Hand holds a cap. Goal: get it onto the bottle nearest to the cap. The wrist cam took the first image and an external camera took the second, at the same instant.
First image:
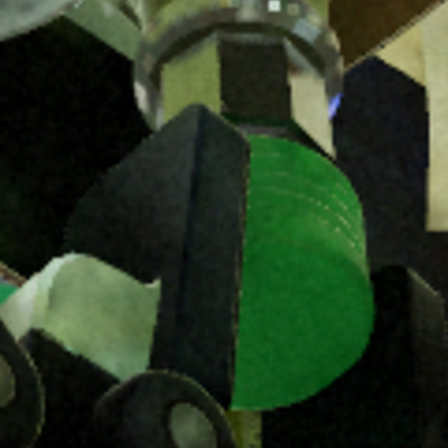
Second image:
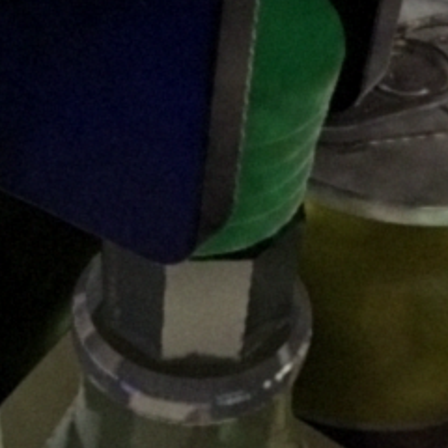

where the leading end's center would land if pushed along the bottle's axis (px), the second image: (163, 193)
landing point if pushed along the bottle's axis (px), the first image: (244, 203)

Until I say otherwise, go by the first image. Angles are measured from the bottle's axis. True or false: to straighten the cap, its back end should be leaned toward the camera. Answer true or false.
false
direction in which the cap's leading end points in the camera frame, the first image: [-0.04, -0.56, 0.83]
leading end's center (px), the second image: (164, 170)

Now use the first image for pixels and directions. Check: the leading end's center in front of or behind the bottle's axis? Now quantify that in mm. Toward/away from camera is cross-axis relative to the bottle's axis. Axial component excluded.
3.7 mm behind

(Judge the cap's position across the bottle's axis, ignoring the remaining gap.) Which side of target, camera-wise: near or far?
Far.
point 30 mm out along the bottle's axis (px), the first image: (258, 393)

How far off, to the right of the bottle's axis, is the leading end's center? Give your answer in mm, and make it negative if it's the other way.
-0.2
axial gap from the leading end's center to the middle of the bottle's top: 2.8 mm
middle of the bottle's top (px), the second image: (201, 189)
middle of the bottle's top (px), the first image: (244, 180)
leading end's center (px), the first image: (245, 221)
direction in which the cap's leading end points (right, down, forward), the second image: [-0.18, 0.65, 0.74]
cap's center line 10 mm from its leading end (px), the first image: (249, 278)
